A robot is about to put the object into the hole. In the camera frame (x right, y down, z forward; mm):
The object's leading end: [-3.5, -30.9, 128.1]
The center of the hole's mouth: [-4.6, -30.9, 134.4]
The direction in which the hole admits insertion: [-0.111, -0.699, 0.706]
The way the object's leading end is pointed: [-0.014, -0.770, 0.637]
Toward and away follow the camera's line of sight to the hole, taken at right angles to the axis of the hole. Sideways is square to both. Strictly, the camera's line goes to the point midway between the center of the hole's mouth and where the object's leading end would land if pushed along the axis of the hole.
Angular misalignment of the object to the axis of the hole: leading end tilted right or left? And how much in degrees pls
right, 6.2°
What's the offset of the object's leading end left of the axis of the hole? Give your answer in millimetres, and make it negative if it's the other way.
-1.1
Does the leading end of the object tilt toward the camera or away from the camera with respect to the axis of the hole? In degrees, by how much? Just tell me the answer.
toward, 5.0°
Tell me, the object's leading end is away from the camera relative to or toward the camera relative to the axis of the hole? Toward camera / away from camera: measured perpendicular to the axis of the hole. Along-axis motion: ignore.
toward
